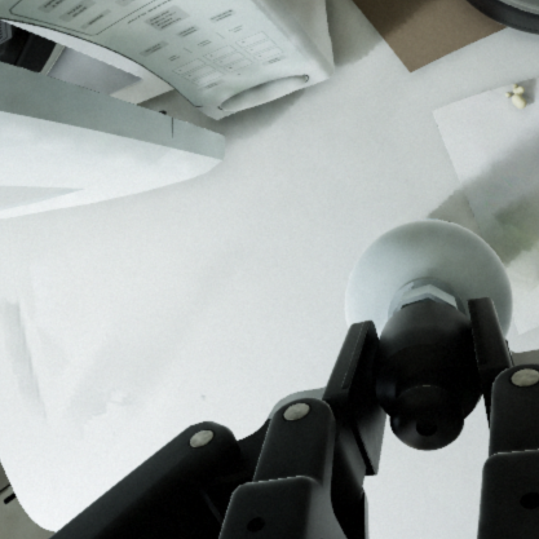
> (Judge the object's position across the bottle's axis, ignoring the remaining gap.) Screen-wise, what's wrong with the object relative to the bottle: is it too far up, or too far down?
It's too far down on the screen.

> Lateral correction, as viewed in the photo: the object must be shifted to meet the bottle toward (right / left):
Left

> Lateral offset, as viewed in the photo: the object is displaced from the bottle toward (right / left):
Right

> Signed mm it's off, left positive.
-1 mm

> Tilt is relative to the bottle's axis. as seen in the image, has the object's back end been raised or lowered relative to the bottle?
it's been lowered.
